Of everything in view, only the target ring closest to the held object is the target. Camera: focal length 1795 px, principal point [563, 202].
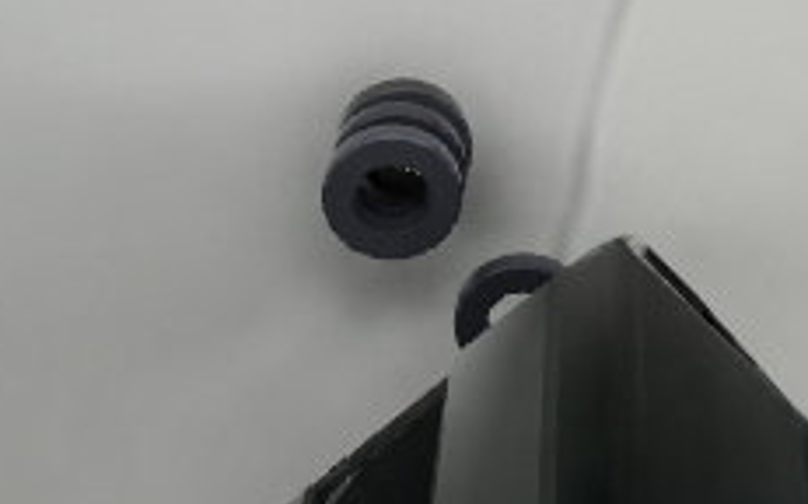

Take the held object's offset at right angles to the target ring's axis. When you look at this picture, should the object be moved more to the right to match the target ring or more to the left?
left

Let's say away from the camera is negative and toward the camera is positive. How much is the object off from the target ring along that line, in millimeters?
-8.4 mm

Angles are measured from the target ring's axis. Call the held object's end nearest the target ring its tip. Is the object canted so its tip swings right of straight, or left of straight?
Right
